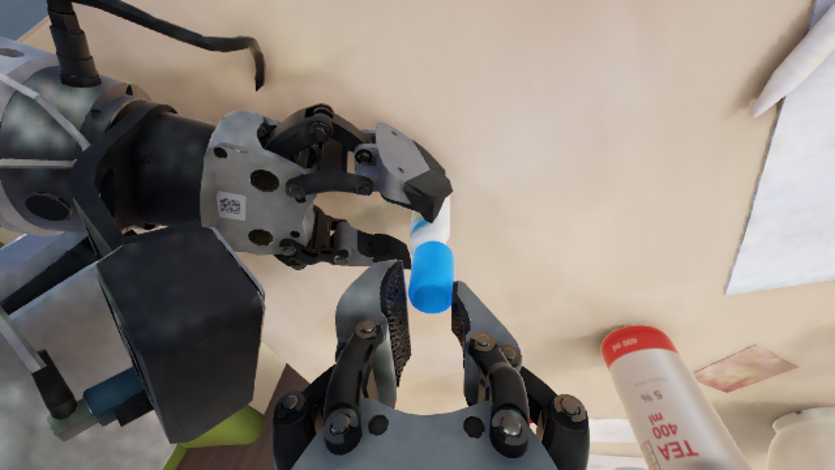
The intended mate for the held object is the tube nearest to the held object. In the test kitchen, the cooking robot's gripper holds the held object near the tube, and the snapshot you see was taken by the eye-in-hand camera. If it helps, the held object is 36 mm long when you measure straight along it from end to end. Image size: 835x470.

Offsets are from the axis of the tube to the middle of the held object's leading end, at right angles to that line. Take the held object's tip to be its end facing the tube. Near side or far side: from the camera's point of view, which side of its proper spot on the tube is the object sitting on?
Far side
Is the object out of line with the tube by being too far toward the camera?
No
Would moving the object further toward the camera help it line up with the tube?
Yes
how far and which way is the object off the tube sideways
4 mm right
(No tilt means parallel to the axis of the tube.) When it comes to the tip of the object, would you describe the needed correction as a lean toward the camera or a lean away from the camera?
Toward
